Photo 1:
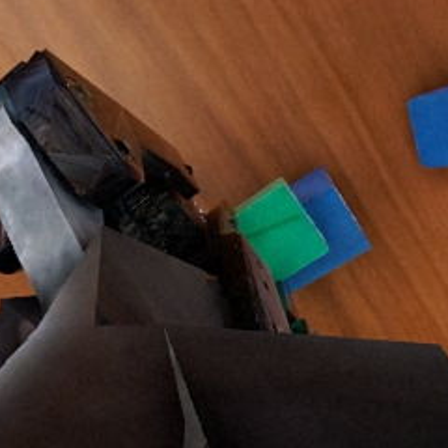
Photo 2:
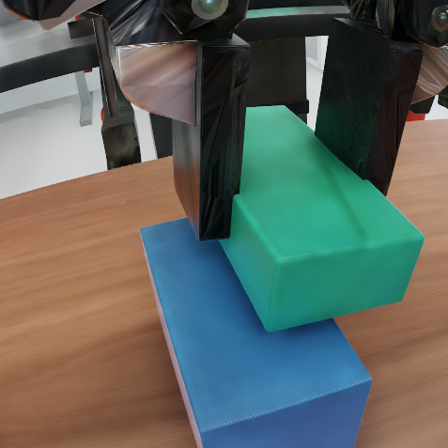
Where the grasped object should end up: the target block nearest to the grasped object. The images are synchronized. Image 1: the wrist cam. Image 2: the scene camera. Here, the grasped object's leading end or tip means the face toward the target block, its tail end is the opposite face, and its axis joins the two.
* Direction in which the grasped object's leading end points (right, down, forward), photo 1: [0.05, -0.27, 0.96]
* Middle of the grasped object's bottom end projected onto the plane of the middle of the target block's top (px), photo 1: [234, 248]
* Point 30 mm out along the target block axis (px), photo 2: [221, 142]
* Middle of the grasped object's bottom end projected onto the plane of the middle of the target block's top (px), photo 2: [274, 237]
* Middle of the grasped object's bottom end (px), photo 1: [234, 253]
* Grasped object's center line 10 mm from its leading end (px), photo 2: [278, 181]
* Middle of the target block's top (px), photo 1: [283, 258]
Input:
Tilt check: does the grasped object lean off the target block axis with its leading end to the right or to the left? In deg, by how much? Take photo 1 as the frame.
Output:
0 degrees
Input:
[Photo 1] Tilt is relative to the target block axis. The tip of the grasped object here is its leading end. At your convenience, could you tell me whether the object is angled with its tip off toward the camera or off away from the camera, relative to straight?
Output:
Away
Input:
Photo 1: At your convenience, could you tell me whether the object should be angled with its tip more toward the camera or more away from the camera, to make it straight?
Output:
Toward
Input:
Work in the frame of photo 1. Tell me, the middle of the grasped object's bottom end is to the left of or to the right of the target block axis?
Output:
Left
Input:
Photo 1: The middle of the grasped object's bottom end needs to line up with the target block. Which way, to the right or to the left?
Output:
Right
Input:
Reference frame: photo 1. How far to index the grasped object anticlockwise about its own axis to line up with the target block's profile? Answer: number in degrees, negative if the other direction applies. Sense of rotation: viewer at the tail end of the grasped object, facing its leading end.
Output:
-1
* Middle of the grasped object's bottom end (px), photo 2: [274, 221]
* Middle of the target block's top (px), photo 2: [233, 287]
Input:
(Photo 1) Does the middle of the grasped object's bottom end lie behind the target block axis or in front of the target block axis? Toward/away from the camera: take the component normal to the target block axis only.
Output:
In front
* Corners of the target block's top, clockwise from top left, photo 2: [137, 227], [254, 201], [376, 379], [197, 435]
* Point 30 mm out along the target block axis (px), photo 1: [289, 299]
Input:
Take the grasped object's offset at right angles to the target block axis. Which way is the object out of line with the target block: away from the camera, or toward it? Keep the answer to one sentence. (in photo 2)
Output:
It is out of line away from the camera.
